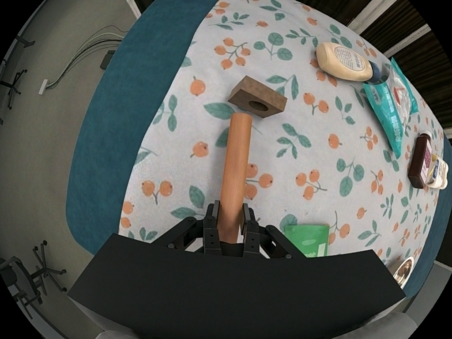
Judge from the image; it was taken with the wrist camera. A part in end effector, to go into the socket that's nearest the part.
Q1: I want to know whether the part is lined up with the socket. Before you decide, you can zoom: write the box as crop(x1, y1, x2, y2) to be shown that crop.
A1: crop(150, 50, 300, 200)
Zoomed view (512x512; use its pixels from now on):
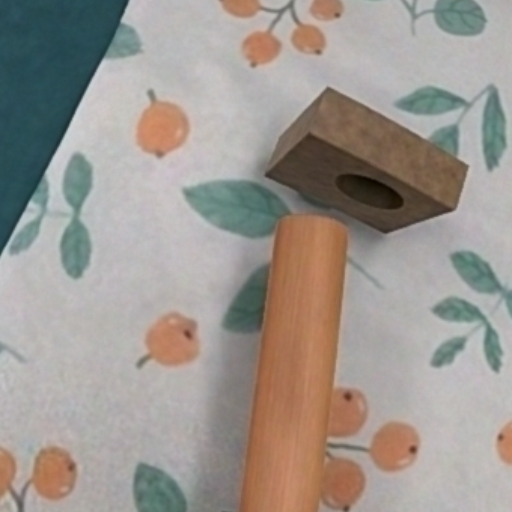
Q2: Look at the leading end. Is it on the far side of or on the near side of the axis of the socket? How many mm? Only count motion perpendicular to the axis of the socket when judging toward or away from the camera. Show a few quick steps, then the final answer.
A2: Leading end at [313, 225], socket at [369, 192]
Gap along the axis ≈ 20.8 mm
Pushed straight in, it lands at [331, 176]
Its miss has a component of 1.5 px to the near side
Scale that way ≈ 1.02 px/mm
Offset = 1.5 / 1.02 = 1.5 mm
=> 1.5 mm to the near side
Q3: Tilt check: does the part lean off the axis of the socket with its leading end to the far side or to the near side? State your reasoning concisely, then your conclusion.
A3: If it were straight, the part would be seen about 72° from end-on
It's seen about 70° from end-on
Its tail end leans 72 - 70 = 2° to the near side, so its leading end points to the far side
=> far side
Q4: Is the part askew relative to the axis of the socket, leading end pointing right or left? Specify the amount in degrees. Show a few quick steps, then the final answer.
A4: Leading end at [313, 225]
50 mm back along its center line: [297, 360]
If it were straight, that would be at [265, 353]
The difference has a component of 32.0 px right
At about 2.86 px/mm, that's 32.0 / 2.86 = 11.2 mm
Its tail end leans asin(11.2 / 50) = 13° that way, so its leading end points left
=> 13 degrees left
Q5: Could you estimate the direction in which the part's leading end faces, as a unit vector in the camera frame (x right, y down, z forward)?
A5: [0.12, -0.99, 0.02]
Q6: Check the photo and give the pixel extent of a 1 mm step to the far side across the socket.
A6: 1.0
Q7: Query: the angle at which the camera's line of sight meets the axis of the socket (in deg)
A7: 67
